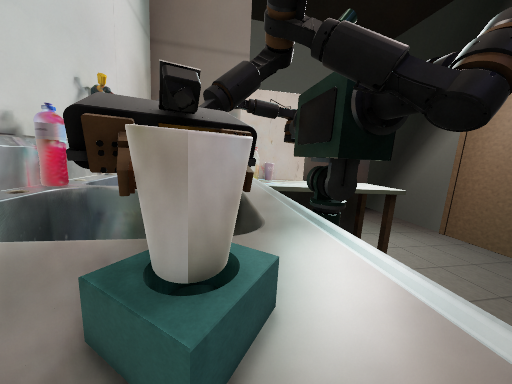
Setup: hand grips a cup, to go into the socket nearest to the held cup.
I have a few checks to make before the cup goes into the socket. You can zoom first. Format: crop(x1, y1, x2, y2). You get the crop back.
crop(70, 80, 330, 340)
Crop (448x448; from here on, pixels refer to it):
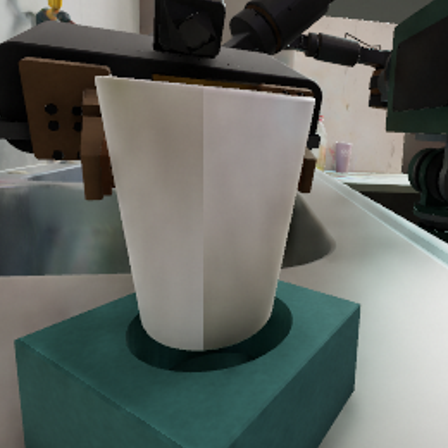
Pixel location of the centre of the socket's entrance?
(214, 319)
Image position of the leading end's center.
(210, 308)
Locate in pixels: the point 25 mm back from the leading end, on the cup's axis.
(211, 244)
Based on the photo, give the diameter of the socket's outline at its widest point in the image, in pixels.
168
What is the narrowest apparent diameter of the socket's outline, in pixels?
84
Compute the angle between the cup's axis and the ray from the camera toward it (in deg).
56.2
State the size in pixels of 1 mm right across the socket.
2.9
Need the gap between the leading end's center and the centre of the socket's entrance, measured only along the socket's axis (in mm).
4.7
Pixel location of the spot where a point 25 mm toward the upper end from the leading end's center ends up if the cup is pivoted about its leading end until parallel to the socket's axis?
(210, 241)
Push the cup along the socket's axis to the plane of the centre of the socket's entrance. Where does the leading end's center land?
(210, 320)
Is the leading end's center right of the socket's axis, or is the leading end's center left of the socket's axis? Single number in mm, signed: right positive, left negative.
-1.5
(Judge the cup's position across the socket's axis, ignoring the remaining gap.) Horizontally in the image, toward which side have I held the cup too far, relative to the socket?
The left.
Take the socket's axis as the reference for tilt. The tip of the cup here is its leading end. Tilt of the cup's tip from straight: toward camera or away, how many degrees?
Away, 6.1°
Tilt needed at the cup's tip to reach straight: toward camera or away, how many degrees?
Toward, 6.1°
